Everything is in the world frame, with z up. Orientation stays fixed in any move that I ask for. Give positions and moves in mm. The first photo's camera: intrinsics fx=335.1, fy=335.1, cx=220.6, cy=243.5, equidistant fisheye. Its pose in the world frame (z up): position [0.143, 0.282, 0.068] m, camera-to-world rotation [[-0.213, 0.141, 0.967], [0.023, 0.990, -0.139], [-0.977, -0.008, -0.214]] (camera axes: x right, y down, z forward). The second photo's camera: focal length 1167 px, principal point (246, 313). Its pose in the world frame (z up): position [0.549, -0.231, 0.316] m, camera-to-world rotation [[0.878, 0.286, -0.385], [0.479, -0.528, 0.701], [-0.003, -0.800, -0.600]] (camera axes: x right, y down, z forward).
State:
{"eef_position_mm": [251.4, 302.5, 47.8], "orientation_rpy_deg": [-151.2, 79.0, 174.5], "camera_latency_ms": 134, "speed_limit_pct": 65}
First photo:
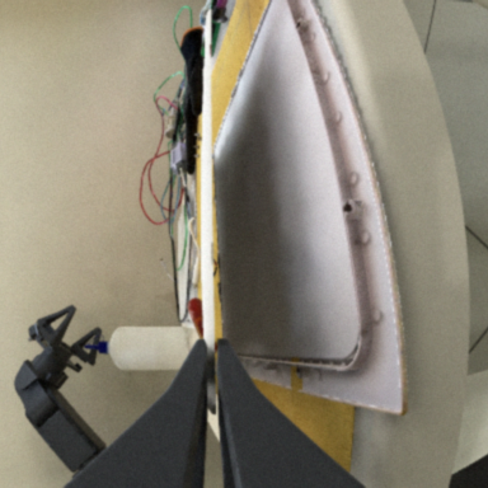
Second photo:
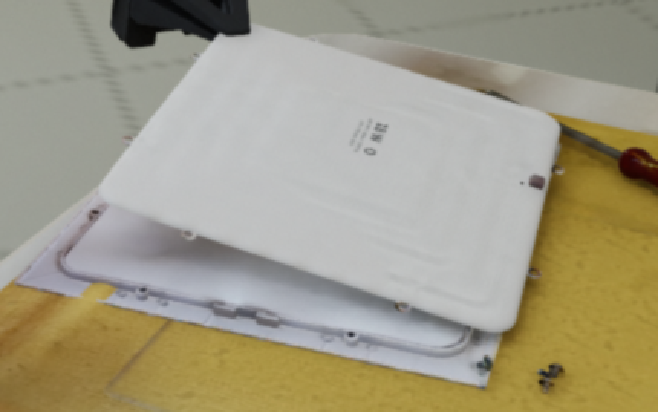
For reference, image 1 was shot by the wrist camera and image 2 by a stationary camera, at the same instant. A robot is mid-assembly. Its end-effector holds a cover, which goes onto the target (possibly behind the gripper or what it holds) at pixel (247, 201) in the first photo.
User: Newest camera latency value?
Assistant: 134 ms

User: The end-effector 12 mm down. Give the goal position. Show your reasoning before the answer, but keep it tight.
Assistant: Now at [251.4, 302.5, 47.8]
Move by [0.0, 0.0, -12.0]
x: 251.4 + 0.0 = 251.4
y: 302.5 + 0.0 = 302.5
z: 47.8 - 12.0 = 35.8
So: [251.4, 302.5, 35.8]
